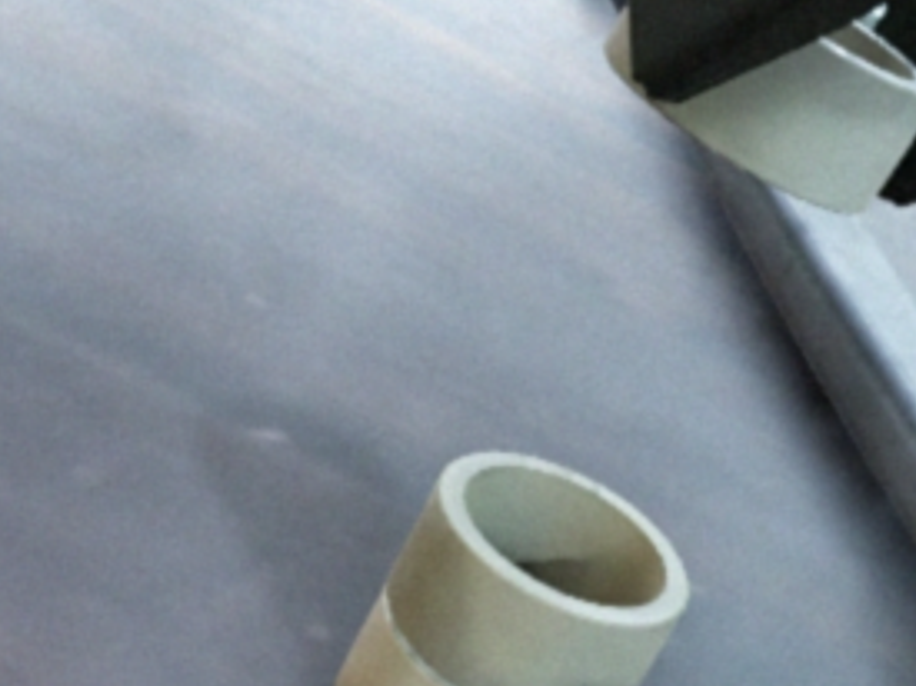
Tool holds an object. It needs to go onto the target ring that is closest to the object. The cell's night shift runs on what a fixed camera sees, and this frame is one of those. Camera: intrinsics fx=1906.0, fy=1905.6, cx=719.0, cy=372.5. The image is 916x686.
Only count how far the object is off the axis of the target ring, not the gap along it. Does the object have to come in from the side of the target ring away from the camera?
No
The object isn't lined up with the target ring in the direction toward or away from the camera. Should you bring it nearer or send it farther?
Farther
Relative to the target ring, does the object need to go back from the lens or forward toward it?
Back from the lens, 2.6 mm.
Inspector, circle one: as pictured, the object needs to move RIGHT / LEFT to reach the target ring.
Right
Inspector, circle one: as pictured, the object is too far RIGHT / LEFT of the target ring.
Left
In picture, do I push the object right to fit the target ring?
Yes
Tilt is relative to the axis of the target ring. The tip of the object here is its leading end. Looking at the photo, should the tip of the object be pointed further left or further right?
It should be pointed further right.
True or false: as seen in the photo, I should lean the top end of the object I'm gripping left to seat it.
True
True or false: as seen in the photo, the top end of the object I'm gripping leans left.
False
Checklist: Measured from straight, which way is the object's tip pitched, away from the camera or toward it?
The tip is pitched 4.0° toward the camera.
